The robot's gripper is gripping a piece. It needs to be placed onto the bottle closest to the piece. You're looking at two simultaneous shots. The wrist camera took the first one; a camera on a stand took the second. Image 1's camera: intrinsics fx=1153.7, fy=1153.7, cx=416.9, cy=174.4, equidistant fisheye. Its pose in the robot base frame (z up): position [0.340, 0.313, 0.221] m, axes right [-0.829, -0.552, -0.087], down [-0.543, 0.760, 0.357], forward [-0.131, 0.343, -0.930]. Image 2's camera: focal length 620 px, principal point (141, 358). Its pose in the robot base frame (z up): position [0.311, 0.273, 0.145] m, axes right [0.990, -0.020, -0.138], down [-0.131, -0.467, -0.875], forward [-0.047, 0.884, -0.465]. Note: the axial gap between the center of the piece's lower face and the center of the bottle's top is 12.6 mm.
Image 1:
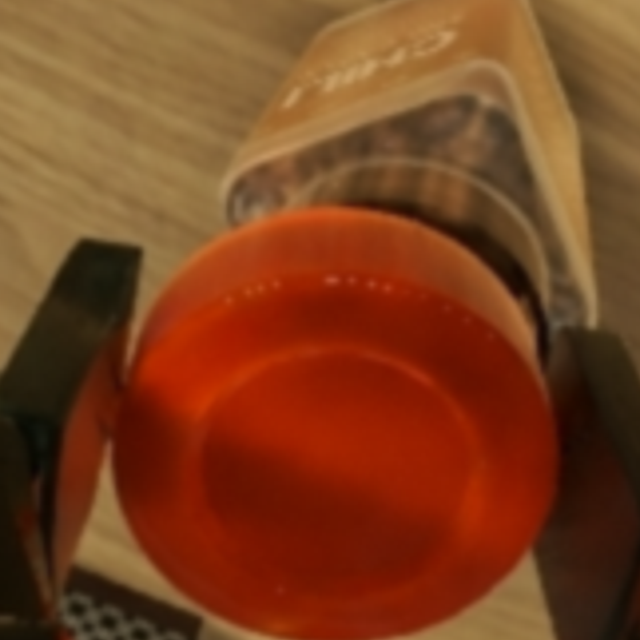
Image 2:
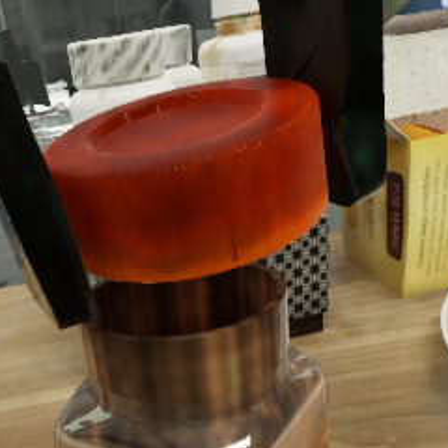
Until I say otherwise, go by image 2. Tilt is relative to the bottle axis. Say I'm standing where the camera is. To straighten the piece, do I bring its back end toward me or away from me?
Away
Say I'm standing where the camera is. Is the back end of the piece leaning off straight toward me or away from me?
Toward
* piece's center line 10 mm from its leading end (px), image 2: (181, 158)
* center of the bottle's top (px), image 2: (178, 292)
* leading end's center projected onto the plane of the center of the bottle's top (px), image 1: (350, 343)
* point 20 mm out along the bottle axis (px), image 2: (165, 178)
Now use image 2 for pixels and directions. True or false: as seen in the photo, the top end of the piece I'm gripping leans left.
True
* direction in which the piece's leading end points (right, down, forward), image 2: [0.23, 0.79, 0.56]
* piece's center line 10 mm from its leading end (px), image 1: (334, 448)
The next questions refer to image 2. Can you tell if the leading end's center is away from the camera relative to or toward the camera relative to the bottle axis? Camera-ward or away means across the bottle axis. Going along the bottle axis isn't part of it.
away
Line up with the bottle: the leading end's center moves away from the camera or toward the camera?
toward
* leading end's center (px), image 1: (334, 399)
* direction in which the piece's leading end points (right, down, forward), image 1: [-0.06, -0.31, 0.95]
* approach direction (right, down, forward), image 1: [0.09, -0.36, 0.93]
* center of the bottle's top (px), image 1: (390, 346)
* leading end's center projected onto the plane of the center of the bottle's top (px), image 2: (199, 284)
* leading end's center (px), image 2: (192, 215)
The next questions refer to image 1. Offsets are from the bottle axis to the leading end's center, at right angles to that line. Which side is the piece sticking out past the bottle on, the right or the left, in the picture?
left
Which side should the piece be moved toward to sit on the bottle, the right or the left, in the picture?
right
